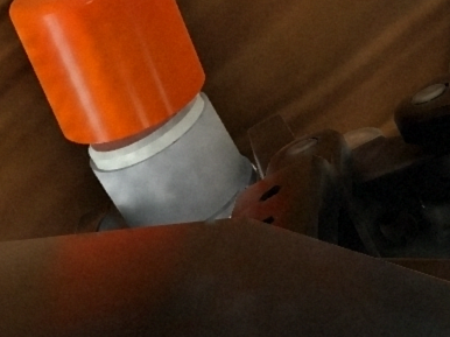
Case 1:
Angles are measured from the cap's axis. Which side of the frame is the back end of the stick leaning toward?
Right

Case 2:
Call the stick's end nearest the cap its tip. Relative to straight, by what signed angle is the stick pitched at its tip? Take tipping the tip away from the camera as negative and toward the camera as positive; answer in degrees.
-2°

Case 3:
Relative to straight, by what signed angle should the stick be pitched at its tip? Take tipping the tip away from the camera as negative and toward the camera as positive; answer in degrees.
+2°
